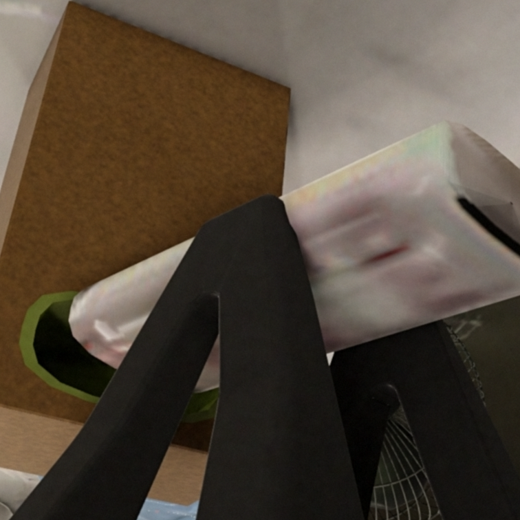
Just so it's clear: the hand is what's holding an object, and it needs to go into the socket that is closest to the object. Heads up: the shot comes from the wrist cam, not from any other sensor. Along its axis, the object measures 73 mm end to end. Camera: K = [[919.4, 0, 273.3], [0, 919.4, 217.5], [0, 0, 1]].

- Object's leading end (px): (144, 342)
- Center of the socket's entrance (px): (131, 356)
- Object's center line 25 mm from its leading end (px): (243, 304)
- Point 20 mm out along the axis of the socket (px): (173, 315)
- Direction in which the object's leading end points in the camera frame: [-0.71, 0.32, 0.63]
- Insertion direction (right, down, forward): [-0.46, 0.45, 0.77]
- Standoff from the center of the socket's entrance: 7.3 mm
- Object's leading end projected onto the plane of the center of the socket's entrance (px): (129, 356)

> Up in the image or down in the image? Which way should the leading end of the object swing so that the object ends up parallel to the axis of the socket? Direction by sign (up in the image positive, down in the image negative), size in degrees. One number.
-2

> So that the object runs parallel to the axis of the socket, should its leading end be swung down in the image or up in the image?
Down
